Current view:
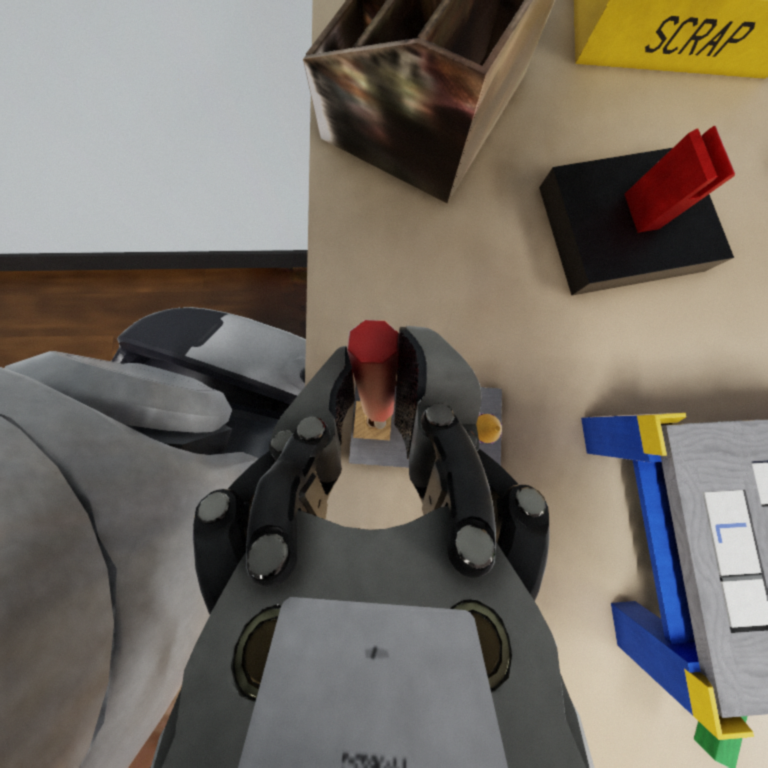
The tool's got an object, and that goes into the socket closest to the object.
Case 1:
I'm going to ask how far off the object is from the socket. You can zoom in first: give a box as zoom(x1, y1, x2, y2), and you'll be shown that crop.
zoom(330, 360, 430, 460)
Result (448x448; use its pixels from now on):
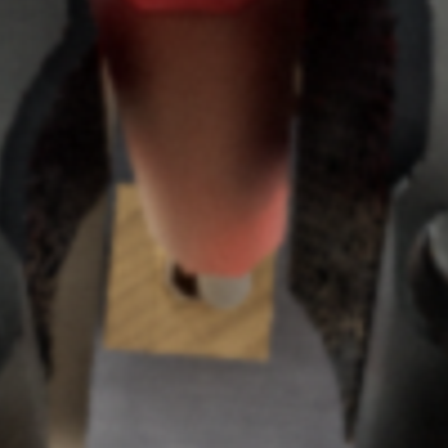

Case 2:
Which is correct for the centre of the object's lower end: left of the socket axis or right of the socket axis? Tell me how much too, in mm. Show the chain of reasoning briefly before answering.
Leading end at [224, 284], socket at [192, 271]
Gap along the axis ≈ 22.2 mm
Pushed straight in, it lands at [224, 285]
Its miss has a component of 32.3 px right
Scale that way ≈ 5.47 px/mm
Offset = 32.3 / 5.47 = 5.9 mm
Answer: right, 5.9 mm

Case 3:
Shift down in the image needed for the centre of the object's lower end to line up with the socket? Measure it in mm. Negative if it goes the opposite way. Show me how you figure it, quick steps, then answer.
Leading end at [224, 284], socket at [192, 271]
Gap along the axis ≈ 22.2 mm
Pushed straight in, it lands at [224, 285]
Its miss has a component of 14.0 px down in the image
Scale that way ≈ 5.52 px/mm
Offset = 14.0 / 5.52 = 2.5 mm
Answer: -2.5

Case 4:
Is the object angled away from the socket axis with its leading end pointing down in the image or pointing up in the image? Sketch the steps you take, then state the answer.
Leading end at [224, 284]
50 mm back along its center line: [216, 190]
If it were straight, that would be at [223, 282]
The difference has a component of 92.8 px up in the image
At about 7.84 px/mm, that's 92.8 / 7.84 = 11.8 mm
Its tail end leans asin(11.8 / 50) = 14° that way, so its leading end points down in the image
Answer: down

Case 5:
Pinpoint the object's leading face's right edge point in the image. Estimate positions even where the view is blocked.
[249, 284]

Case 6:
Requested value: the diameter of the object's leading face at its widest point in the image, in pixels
51 px

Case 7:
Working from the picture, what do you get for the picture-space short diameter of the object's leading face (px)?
50 px

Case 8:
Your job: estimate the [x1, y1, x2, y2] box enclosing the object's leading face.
[198, 260, 249, 310]

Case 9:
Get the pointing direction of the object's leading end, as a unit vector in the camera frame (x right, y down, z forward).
[0.01, 0.37, 0.93]

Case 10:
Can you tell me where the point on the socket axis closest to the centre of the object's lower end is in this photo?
[188, 269]
